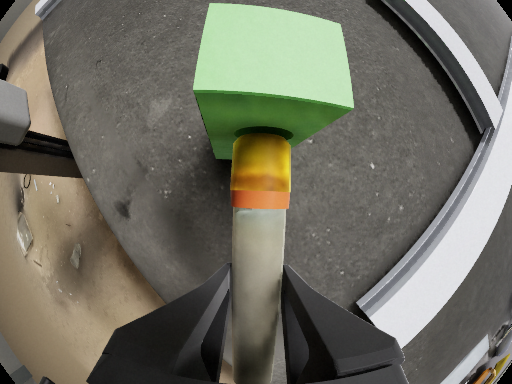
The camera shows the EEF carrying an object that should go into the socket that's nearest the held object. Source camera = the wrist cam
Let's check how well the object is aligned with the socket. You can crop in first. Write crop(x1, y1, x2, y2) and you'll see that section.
crop(130, 80, 390, 340)
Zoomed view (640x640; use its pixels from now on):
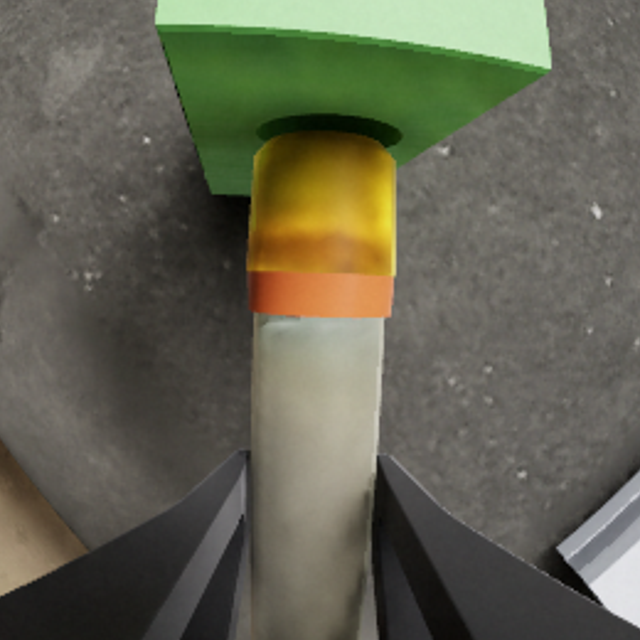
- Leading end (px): (325,147)
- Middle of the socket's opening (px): (329,136)
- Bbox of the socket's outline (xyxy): [255, 113, 402, 153]
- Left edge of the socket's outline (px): (256,134)
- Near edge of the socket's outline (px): (330,113)
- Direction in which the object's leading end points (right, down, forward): [0.04, -1.00, 0.01]
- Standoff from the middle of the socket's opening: 2.9 mm
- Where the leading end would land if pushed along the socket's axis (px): (325,133)
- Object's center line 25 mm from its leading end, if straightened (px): (321,271)
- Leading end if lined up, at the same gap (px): (328,149)
